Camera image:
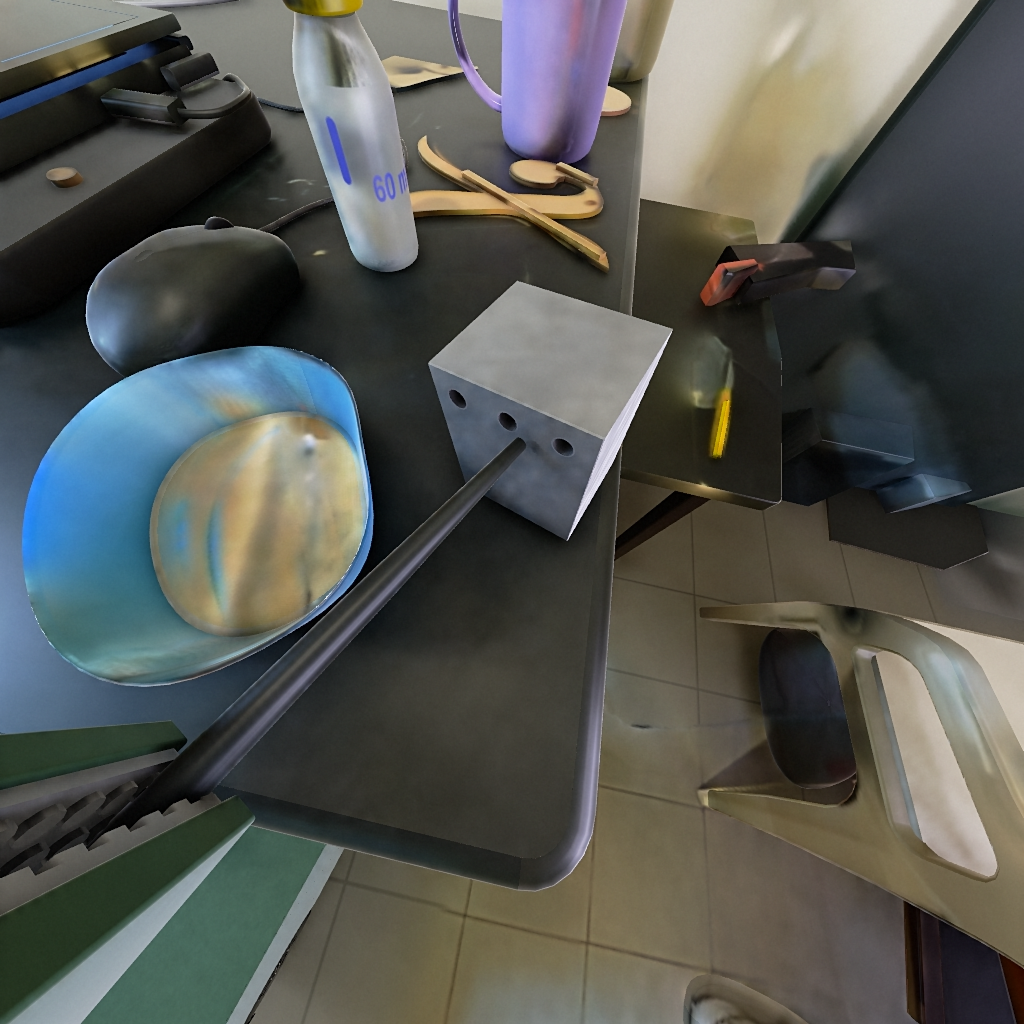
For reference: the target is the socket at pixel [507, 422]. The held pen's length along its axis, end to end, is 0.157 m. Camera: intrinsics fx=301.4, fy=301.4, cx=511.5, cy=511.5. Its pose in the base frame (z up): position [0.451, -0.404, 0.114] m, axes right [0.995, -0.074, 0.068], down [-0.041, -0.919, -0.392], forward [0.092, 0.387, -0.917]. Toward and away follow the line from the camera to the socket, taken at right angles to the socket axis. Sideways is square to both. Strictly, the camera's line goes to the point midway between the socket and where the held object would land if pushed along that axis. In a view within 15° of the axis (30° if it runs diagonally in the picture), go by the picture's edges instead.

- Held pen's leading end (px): [522, 441]
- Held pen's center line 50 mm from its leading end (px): [374, 591]
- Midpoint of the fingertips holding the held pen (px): [97, 870]
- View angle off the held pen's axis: 53.0°
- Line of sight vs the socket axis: 55.9°
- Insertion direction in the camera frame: [0.53, -0.76, 0.37]
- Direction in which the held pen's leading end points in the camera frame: [0.59, -0.68, 0.44]
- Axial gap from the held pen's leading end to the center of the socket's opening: 0.14 cm
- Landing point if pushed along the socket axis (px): [525, 438]
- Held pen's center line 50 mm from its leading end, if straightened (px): [395, 607]
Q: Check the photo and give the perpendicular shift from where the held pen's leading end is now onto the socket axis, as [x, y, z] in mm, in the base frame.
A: [-4.6, 3.4, 2.4]
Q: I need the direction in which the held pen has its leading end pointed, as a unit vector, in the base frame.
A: [0.65, 0.75, -0.10]
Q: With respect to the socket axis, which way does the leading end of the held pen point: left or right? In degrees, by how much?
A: Right, 6.0°
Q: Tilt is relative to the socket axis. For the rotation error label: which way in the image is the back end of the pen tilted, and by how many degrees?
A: Left, 6.0°
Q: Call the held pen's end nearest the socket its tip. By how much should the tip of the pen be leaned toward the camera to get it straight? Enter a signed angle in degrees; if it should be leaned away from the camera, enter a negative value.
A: 3.8°
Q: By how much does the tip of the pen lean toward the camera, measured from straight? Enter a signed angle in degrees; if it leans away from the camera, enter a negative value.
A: -3.8°
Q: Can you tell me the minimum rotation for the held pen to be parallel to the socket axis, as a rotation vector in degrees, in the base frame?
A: [4, -3, 4]
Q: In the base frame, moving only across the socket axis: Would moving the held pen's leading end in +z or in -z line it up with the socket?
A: +z
